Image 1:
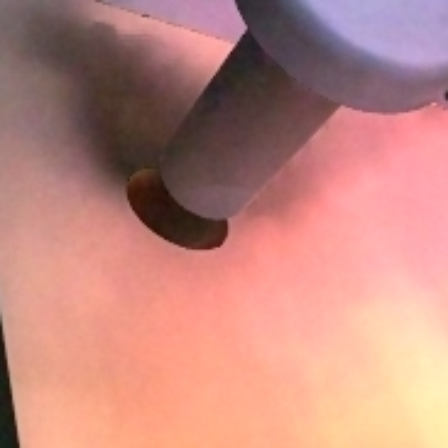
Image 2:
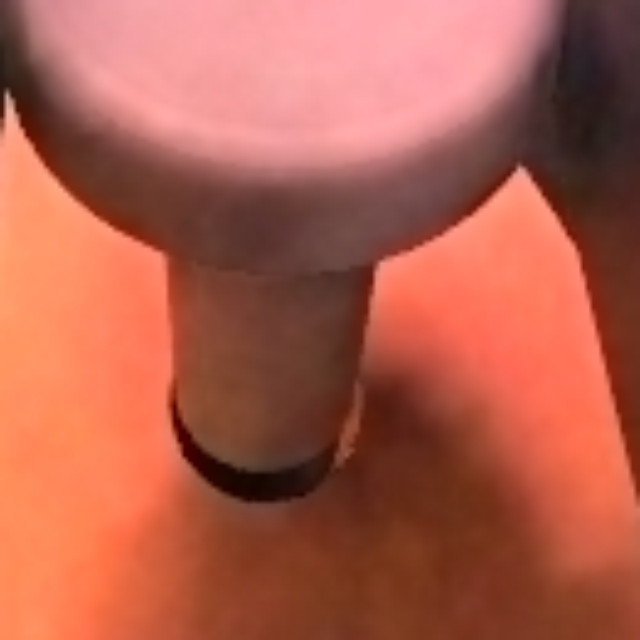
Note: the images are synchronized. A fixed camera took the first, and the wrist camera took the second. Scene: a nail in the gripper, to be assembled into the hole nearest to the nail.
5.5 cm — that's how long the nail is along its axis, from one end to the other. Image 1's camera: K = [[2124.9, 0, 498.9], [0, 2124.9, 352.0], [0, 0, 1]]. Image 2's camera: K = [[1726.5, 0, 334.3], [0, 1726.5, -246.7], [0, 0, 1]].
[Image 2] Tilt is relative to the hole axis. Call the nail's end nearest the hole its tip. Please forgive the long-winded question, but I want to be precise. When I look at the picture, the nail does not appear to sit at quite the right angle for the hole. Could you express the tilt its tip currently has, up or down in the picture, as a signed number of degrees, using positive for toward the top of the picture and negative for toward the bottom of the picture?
-17°

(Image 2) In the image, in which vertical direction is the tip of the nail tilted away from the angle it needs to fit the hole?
Down

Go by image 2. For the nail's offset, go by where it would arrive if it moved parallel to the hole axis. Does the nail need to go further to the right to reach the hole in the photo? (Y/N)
Y

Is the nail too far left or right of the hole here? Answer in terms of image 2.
left

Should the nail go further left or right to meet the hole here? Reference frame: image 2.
right

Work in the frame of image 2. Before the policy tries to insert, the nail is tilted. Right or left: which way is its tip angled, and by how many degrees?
Right, 4 degrees
